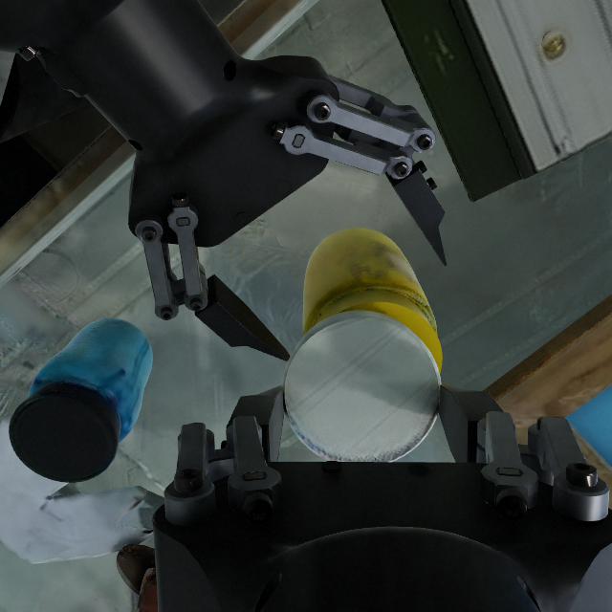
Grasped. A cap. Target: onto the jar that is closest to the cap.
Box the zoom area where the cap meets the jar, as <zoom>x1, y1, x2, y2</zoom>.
<zoom>170, 230, 470, 530</zoom>
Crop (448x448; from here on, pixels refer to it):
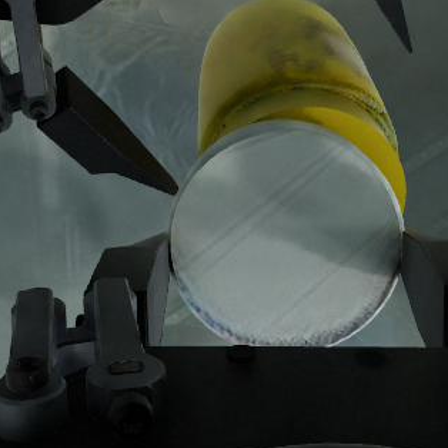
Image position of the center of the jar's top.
(305, 198)
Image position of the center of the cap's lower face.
(282, 225)
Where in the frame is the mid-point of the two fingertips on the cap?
(282, 238)
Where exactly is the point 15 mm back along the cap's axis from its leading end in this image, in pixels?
(284, 244)
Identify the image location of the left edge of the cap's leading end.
(175, 242)
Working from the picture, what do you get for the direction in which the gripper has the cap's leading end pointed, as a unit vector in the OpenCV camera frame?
[0.05, -0.18, 0.98]
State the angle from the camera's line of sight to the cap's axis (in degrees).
18°
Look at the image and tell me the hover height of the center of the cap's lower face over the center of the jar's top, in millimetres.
7.1 mm
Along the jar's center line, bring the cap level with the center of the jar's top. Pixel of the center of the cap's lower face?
(280, 212)
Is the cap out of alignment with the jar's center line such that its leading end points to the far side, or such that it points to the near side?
far side
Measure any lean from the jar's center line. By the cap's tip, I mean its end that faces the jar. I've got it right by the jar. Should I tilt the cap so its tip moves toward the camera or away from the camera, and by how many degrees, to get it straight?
Tip toward the camera, 13°
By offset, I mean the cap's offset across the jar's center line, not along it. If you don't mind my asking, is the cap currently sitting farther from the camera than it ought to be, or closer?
farther
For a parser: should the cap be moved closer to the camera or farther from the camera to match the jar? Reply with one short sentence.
It should be moved closer to the camera.
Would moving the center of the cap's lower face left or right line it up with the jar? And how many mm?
right, 7.3 mm
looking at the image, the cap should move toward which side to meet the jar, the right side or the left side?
the right side
